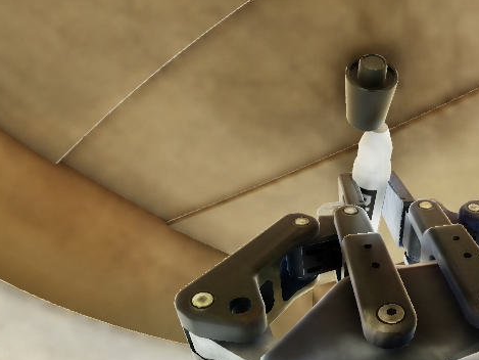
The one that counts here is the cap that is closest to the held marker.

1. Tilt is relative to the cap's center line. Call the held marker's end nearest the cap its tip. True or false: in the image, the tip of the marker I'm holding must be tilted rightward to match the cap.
True
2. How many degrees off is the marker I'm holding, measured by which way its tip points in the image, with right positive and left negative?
-2°
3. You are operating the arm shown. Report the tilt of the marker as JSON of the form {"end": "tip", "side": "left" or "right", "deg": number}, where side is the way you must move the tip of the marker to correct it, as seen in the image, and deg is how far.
{"end": "tip", "side": "right", "deg": 2}
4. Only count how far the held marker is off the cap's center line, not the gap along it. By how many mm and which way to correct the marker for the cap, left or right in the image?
5.7 mm left
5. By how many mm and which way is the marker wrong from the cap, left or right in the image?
5.7 mm right
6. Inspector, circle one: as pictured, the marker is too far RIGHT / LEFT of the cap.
Right
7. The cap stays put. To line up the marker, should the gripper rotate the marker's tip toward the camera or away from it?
Rotate the tip 10° toward the camera.
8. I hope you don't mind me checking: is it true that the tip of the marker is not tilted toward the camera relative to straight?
Yes
